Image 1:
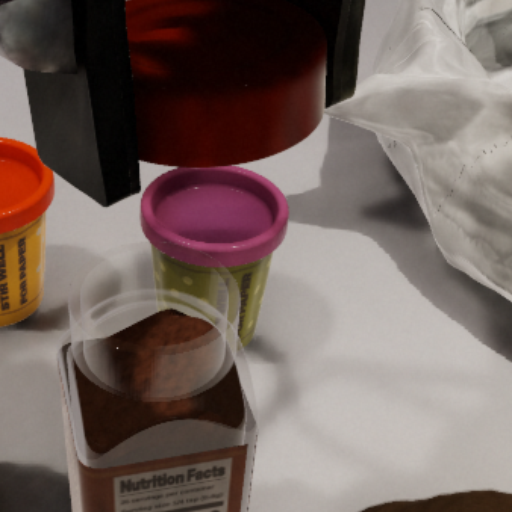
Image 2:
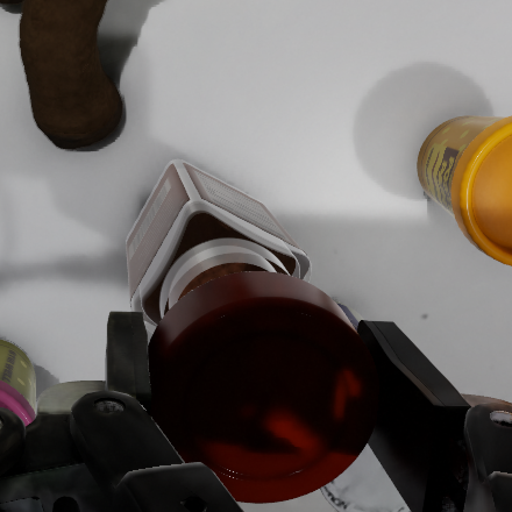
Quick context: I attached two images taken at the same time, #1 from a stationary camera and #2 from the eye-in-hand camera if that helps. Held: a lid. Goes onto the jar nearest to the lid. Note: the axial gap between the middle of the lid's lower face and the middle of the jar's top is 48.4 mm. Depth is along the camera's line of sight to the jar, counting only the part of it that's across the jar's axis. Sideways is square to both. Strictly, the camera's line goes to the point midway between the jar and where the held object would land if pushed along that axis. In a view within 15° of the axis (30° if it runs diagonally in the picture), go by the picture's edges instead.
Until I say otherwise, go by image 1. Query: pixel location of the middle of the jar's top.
(154, 293)
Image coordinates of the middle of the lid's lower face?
(202, 106)
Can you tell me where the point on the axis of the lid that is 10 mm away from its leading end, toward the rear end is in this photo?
(201, 53)
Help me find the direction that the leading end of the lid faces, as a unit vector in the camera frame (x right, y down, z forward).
[0.02, 0.75, 0.66]
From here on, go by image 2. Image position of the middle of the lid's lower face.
(251, 370)
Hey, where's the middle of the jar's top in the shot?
(234, 322)
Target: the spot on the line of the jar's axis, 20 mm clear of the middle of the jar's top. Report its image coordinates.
(247, 352)
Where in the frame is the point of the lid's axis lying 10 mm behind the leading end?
(261, 396)
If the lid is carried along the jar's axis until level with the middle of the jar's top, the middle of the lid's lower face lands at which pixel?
(219, 293)
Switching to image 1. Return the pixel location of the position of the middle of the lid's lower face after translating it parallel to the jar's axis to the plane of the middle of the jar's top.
(193, 304)
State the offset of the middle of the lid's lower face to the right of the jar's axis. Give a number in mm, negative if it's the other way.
9
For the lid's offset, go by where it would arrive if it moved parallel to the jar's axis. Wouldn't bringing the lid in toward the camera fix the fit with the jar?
No
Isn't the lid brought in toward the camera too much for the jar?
Yes
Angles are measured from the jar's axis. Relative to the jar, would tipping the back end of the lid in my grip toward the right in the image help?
Yes
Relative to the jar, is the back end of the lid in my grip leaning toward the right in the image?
No
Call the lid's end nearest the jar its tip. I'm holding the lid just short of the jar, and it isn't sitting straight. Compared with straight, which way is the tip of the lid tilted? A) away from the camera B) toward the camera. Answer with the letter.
B
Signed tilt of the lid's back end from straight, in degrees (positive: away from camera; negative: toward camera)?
+3°
